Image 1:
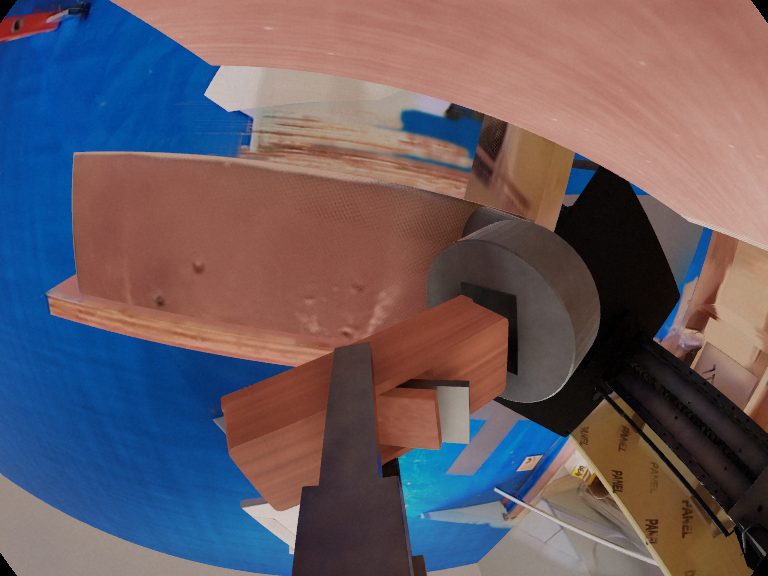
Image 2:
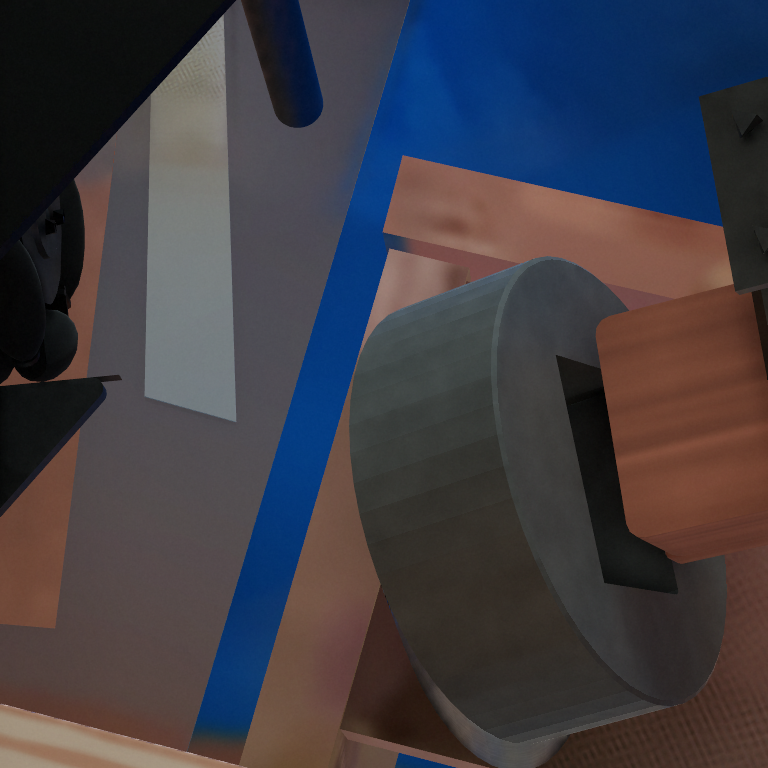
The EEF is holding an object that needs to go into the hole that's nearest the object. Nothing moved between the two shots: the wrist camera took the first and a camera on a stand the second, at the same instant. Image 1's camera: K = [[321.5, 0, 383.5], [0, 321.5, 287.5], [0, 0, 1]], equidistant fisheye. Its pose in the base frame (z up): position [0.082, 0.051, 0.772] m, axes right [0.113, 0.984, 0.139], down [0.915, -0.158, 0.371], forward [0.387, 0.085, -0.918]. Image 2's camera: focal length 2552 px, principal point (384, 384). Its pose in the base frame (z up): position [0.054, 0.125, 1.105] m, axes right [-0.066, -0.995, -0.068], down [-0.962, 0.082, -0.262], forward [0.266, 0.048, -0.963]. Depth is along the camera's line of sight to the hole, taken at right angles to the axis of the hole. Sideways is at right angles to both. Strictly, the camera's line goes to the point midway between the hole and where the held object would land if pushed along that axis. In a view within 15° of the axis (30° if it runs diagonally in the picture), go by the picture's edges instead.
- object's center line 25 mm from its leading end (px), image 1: (440, 368)
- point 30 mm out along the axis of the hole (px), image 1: (444, 365)
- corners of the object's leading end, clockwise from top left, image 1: (462, 293), (508, 315), (505, 390), (466, 363)

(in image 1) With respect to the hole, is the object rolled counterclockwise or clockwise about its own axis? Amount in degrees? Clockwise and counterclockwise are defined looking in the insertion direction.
2° clockwise

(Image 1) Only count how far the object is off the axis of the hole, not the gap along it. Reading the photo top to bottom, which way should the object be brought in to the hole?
Toward the top

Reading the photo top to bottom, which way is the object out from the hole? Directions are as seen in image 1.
Toward the bottom

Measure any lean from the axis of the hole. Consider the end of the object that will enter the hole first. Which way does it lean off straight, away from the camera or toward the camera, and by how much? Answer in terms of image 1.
Toward the camera, 4°
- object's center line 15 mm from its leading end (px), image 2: (716, 425)

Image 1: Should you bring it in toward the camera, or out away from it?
In toward the camera

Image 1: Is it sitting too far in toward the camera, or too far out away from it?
Too far out away from it
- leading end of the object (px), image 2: (636, 444)
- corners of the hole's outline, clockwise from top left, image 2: (555, 354), (631, 378), (679, 595), (604, 582)
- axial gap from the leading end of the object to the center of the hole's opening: 4.9 mm

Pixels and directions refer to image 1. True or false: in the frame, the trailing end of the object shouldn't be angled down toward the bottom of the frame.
False

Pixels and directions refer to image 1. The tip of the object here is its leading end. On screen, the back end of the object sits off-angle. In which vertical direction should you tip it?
Down
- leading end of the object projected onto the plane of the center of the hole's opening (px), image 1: (491, 337)
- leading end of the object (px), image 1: (484, 342)
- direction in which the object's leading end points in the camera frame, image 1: [0.87, -0.34, 0.36]
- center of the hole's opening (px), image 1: (490, 329)
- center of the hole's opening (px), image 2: (618, 476)
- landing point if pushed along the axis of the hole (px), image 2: (612, 452)

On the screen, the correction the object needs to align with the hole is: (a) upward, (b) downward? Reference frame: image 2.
(b) downward

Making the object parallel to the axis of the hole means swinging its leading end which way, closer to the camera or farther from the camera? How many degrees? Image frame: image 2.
8° farther

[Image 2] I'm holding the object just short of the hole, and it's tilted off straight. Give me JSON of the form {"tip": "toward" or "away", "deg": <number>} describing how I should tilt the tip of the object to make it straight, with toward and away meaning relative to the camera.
{"tip": "away", "deg": 8}
